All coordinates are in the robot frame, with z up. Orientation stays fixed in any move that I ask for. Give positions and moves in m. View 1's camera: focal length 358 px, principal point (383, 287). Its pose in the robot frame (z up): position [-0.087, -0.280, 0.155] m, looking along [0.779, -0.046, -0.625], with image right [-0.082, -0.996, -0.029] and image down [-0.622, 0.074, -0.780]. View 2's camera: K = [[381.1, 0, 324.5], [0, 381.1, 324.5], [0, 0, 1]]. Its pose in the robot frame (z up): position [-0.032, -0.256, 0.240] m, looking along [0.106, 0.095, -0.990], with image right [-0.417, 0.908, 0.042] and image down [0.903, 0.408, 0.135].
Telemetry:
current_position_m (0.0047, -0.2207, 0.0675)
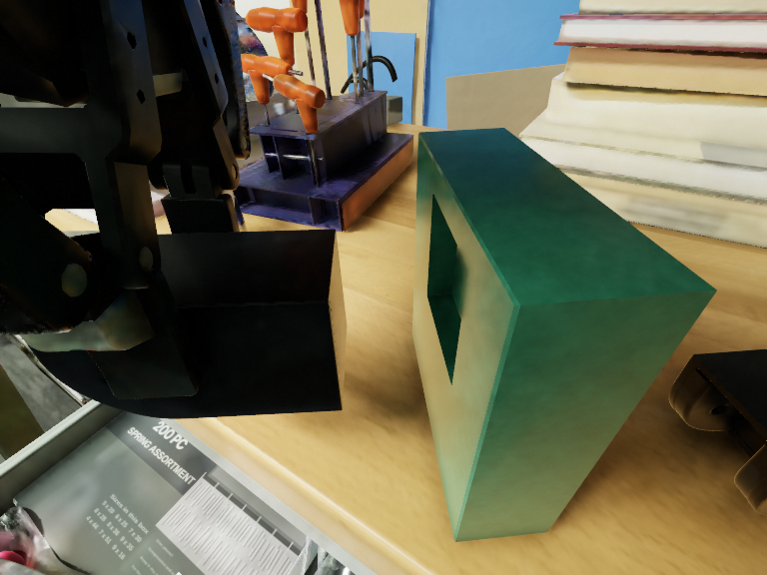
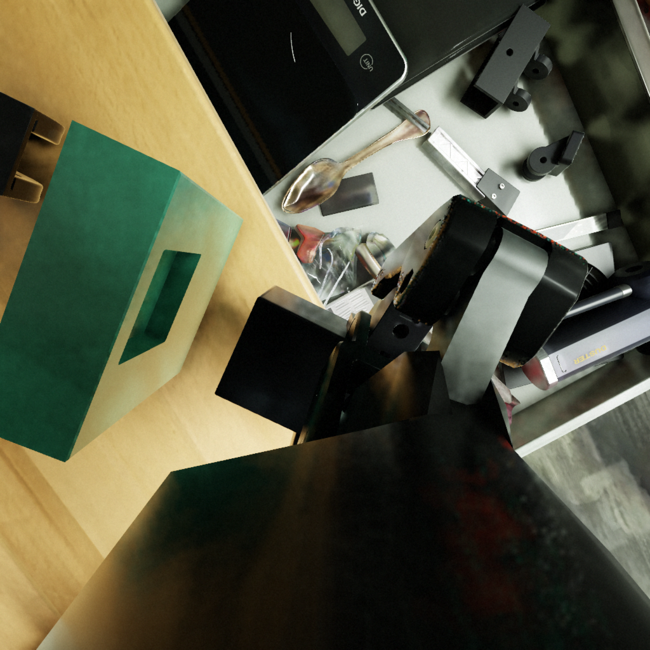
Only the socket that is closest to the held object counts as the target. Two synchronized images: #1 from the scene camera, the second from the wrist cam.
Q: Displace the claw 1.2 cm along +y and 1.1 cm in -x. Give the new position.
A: (-0.0063, -0.2087, 0.0675)
